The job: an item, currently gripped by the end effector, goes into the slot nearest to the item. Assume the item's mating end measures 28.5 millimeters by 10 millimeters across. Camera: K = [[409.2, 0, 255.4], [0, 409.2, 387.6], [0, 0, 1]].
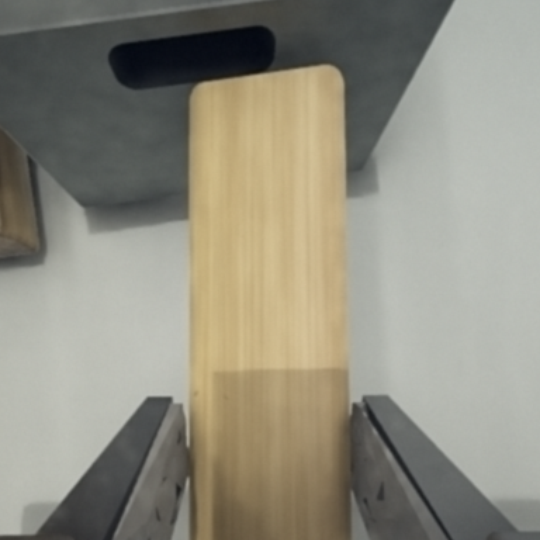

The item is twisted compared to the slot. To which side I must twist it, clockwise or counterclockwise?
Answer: Clockwise
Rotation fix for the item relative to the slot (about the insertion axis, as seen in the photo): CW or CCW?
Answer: CW
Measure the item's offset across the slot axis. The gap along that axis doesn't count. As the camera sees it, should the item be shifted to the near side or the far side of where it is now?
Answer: the near side
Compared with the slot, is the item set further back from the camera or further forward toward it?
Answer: Further back
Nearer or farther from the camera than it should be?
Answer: farther
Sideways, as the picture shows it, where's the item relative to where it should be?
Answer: Too far right
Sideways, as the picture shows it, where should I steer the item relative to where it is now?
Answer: Further left
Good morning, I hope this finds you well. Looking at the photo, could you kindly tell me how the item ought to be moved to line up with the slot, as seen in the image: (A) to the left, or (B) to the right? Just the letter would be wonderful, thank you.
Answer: A
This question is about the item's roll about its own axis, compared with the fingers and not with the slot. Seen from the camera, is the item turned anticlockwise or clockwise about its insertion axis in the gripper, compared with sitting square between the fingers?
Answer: Anticlockwise
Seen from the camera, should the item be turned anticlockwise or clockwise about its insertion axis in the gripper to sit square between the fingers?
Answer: Clockwise
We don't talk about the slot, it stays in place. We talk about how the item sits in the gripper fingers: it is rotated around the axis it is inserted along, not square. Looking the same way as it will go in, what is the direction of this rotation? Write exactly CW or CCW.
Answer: CCW
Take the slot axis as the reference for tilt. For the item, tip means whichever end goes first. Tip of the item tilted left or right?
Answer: Right
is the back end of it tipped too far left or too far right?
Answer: left
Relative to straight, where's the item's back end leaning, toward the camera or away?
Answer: It's leaning toward the camera.
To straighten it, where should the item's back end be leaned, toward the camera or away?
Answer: It should be leaned away from the camera.
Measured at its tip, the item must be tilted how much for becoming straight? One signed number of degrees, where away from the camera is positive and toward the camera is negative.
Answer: -5°
